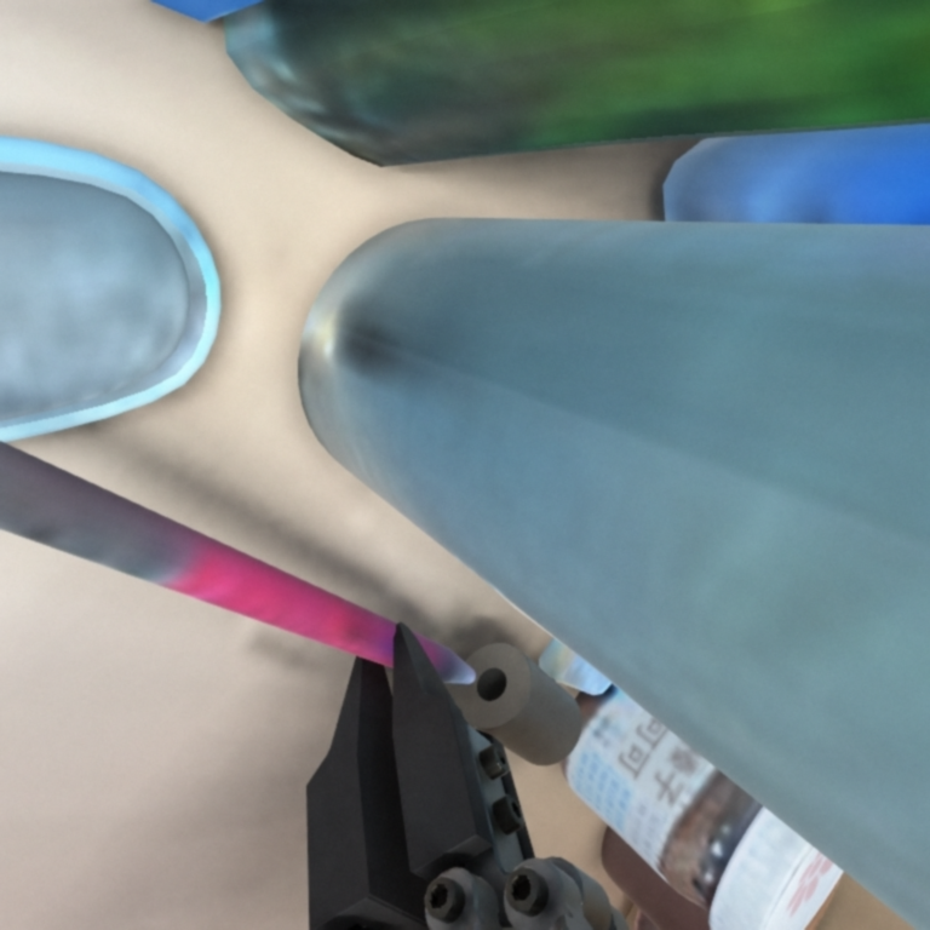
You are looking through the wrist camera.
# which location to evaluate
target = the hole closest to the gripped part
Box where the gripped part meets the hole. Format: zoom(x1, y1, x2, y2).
zoom(420, 590, 550, 720)
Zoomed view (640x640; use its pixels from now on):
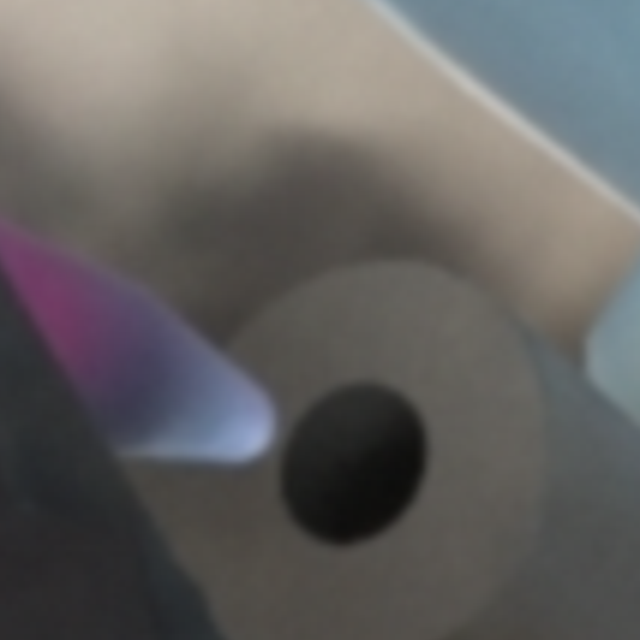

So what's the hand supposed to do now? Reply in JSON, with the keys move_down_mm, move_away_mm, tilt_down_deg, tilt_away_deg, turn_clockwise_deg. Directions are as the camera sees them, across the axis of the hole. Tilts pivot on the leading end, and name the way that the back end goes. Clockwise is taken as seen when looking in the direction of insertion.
{"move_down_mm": -2.0, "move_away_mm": 0.0, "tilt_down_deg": -6, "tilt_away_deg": 10, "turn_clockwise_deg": 0}

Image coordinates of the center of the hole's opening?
(353, 462)

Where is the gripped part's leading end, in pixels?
(241, 422)

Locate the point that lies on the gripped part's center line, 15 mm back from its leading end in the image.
(126, 375)

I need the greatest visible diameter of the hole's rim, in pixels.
169 px

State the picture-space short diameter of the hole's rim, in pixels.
138 px

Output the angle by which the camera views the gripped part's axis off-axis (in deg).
27°

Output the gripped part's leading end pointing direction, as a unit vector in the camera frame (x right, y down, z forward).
[0.42, 0.42, 0.80]

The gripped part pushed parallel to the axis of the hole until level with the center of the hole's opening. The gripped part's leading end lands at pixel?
(334, 489)

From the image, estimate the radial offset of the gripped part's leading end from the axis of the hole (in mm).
2.0 mm
